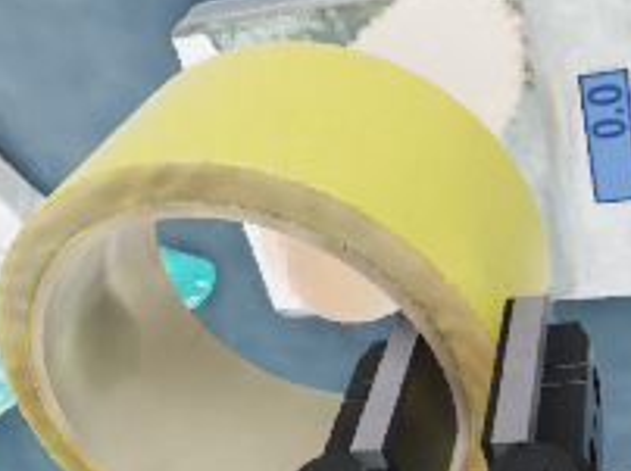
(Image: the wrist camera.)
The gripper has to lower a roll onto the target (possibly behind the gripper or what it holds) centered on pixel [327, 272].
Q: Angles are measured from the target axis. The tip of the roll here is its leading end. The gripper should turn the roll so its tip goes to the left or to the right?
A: So the tip goes to the left.

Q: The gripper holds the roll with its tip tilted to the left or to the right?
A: The tip is tilted to the right.

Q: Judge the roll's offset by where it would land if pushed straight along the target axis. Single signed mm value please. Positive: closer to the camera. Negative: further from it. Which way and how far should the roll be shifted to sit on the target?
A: -14.4

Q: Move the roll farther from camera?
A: Yes

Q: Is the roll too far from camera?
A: No

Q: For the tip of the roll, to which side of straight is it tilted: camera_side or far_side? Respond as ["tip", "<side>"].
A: ["tip", "far_side"]
